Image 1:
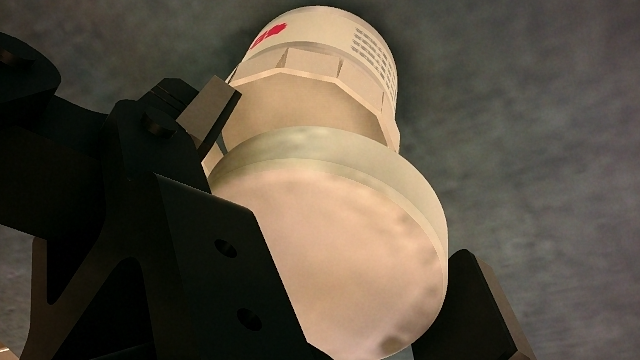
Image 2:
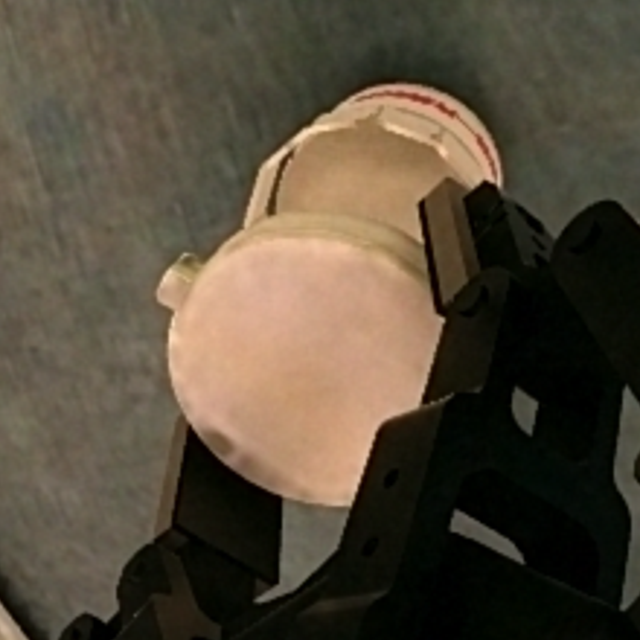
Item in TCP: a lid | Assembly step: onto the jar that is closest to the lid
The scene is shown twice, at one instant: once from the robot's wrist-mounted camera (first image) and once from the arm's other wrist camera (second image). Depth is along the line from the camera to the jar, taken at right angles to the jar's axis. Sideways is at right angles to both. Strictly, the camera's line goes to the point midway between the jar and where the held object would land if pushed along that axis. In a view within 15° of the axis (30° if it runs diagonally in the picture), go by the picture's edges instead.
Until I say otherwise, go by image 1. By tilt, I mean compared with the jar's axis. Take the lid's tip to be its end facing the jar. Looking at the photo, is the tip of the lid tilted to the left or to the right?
To the right.

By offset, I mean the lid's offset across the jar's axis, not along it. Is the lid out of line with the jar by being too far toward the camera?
Yes

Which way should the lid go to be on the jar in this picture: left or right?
left

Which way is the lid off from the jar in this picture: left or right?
right
